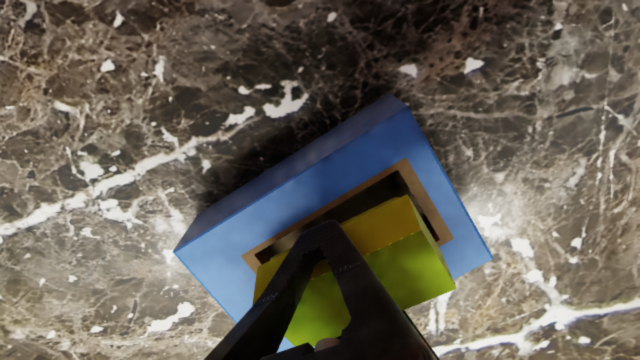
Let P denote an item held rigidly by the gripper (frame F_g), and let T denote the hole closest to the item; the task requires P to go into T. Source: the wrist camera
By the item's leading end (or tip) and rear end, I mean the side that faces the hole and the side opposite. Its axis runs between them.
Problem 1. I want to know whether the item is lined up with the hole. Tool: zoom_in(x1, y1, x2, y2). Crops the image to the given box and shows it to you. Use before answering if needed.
zoom_in(140, 40, 460, 360)
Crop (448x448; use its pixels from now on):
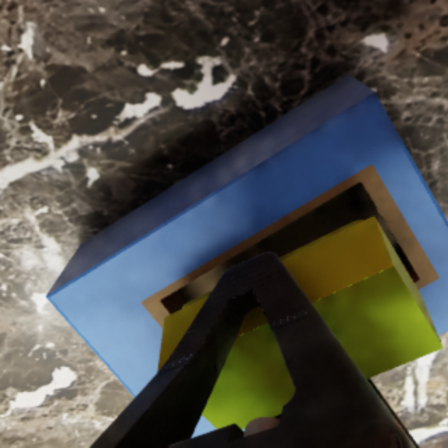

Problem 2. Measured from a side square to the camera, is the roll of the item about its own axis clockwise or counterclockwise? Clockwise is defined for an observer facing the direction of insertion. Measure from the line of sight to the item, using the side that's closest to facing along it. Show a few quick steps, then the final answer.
Across its leading end, its midline runs from [203, 333] to [385, 249]
Square to the camera, that would run from [187, 307] to [394, 279]
So it's rolled about 23° counterclockwise
Answer: Counterclockwise

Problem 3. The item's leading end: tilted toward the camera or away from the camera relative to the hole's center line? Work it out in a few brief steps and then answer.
Leading end at [290, 293]
10 mm back along its center line: [293, 319]
If it were straight, that would be at [293, 312]
The difference has a component of 7.6 px away from the camera
At about 3.27 px/mm, that's 7.6 / 3.27 = 2.3 mm
Its rear end leans asin(2.3 / 10) = 13° that way, so its leading end points toward the camera
Answer: Toward

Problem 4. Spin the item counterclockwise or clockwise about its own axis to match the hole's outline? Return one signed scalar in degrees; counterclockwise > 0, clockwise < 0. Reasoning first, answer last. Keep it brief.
Across its leading end, its midline runs from [203, 333] to [385, 249]
Matched to the hole, that would run from [204, 335] to [384, 247]
So it's rolled about 1° clockwise
Answer: 1

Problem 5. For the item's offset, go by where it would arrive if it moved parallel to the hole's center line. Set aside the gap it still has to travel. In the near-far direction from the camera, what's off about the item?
It's too near the camera.

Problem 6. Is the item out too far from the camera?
No
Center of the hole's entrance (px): [289, 290]
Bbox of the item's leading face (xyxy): [177, 214, 404, 359]
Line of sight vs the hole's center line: 30 deg
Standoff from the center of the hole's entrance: 7.5 mm
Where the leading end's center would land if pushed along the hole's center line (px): [288, 280]
